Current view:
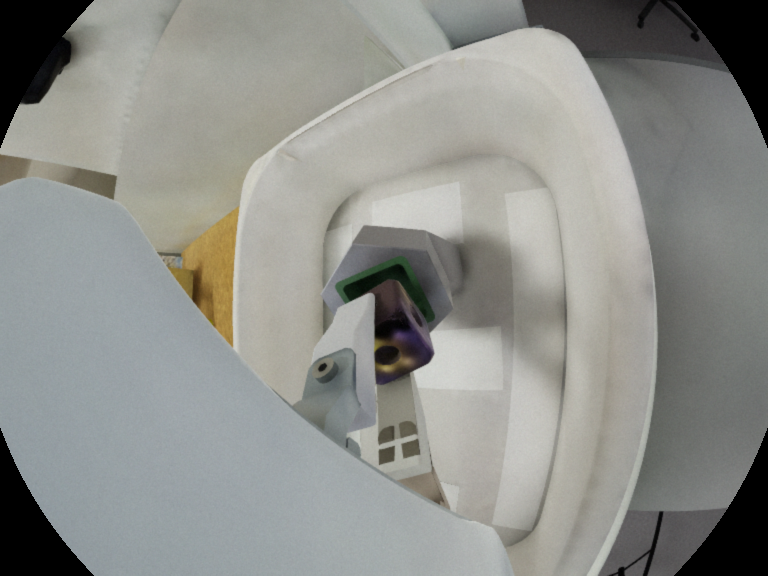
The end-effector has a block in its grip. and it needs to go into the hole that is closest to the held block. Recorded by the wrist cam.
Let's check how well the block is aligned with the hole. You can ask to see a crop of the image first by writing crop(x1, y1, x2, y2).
crop(330, 230, 470, 370)
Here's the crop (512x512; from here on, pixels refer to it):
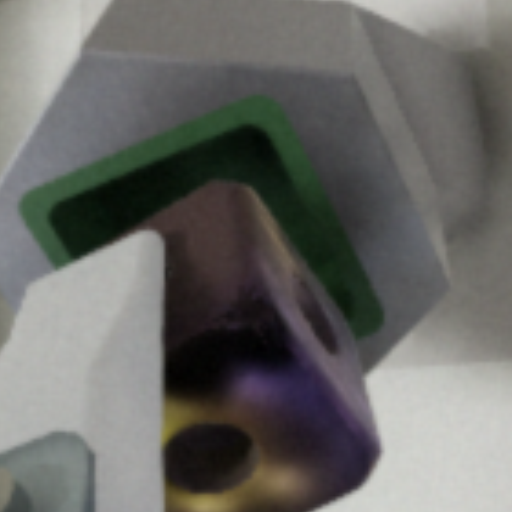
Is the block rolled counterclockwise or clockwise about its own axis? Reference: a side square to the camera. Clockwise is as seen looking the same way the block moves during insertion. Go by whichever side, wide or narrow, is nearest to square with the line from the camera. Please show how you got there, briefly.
Across its leading end, its midline runs from (107, 354) to (296, 247)
Square to the camera, that would run from (86, 310) to (311, 294)
So it's rolled about 30° counterclockwise
So: counterclockwise
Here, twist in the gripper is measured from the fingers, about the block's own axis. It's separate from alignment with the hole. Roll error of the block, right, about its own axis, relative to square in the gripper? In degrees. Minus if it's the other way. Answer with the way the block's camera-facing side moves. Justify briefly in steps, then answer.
Across its leading end, its midline runs from (107, 354) to (296, 247)
Square in the fingers, that would run from (101, 346) to (301, 256)
So it's rolled about 6° left
So: -6
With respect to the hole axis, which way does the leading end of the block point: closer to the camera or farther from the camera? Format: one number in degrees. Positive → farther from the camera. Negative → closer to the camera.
2
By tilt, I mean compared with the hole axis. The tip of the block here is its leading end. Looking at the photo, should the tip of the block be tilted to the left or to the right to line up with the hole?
To the right.
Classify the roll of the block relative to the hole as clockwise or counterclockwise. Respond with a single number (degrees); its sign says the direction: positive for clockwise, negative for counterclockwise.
-6
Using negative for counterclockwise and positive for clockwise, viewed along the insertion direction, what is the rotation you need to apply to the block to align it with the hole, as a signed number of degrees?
+6°
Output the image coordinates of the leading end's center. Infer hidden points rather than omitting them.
(199, 302)
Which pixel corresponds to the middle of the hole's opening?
(203, 264)
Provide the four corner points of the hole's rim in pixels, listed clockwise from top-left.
(40, 209), (259, 117), (362, 317), (155, 388)
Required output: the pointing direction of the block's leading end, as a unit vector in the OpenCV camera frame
[-0.04, -0.49, 0.87]
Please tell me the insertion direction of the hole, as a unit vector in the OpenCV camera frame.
[0.12, -0.49, 0.87]
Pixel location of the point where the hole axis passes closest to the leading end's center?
(195, 300)
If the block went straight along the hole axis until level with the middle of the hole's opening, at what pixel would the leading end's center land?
(207, 266)
